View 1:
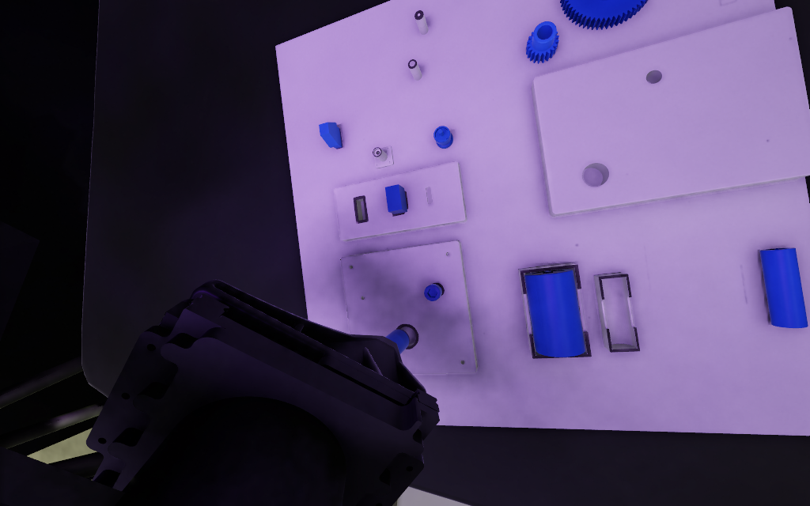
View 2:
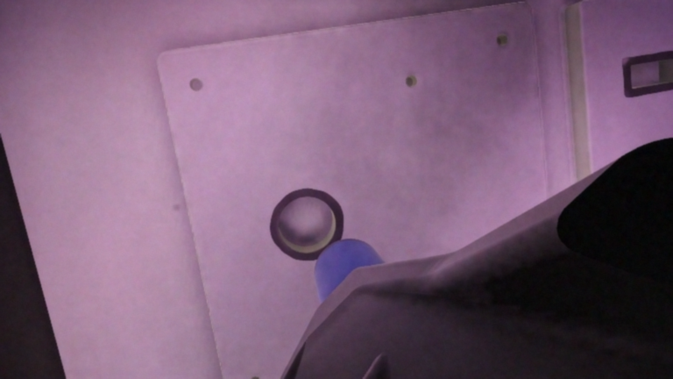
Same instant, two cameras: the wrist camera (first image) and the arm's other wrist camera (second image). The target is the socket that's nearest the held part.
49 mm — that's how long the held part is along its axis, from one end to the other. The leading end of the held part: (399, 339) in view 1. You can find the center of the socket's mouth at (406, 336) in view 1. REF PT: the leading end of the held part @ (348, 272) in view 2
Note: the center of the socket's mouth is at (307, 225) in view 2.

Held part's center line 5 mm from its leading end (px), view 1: (397, 341)
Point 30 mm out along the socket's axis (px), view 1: (395, 346)
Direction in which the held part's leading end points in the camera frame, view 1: [0.31, -0.02, 0.95]
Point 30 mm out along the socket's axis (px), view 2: (316, 252)
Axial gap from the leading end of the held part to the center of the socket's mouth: 32.9 mm
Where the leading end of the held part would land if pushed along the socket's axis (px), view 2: (331, 238)
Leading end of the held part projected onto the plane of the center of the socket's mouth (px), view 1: (411, 328)

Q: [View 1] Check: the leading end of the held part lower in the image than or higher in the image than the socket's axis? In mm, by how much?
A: 7.1 mm higher

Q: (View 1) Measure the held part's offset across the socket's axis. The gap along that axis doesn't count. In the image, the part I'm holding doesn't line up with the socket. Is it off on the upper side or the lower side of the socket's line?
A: upper
